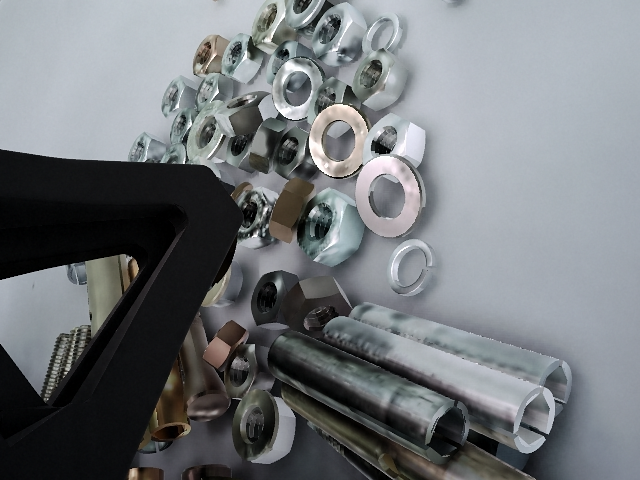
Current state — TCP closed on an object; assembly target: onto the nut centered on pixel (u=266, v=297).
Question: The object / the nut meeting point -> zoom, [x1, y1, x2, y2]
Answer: [150, 130, 370, 350]
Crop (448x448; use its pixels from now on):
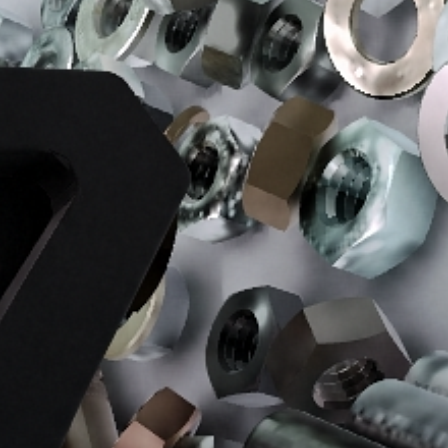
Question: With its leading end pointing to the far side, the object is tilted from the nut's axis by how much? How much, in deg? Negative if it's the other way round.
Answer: -6
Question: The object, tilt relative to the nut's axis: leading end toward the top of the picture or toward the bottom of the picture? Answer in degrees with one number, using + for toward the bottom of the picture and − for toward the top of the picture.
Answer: -4
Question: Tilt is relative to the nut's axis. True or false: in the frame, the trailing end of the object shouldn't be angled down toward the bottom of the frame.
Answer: True
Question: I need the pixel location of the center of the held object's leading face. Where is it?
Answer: [145, 240]
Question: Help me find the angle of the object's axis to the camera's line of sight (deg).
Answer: 65
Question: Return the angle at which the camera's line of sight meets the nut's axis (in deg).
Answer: 54
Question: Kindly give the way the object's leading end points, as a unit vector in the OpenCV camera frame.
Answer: [0.81, 0.22, 0.54]
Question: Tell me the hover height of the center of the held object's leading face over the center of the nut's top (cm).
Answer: 1.59
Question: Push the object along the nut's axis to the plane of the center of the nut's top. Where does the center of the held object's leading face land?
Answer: [259, 278]
